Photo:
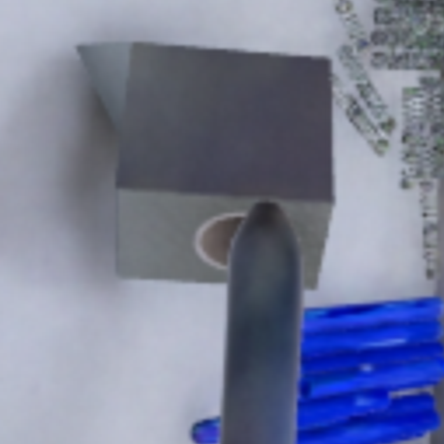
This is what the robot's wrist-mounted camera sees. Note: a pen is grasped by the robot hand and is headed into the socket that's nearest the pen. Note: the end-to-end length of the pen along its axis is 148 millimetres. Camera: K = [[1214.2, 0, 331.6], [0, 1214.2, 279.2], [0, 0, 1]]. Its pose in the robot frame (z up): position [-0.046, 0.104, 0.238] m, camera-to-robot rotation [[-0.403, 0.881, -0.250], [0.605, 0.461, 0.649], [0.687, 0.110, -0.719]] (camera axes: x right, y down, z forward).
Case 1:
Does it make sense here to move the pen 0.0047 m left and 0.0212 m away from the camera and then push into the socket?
Not yet. Swing the pen's back end 5.9° away from the camera, pivoting on its leading end. Then make that move, and push it straight in.
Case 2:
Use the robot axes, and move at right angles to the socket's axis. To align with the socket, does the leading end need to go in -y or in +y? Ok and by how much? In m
0.0129 m +y
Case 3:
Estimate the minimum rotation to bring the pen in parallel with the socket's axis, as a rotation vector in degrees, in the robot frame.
[-2, 4, 4]
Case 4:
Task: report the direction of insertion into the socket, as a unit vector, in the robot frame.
[-0.85, 0.00, -0.53]
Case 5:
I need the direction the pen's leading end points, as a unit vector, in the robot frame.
[-0.81, 0.08, -0.58]
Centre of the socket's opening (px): (240, 242)
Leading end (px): (266, 211)
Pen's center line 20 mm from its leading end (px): (264, 296)
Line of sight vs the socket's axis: 52.1°
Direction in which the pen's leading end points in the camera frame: [-0.02, -0.74, 0.67]
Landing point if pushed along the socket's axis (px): (267, 171)
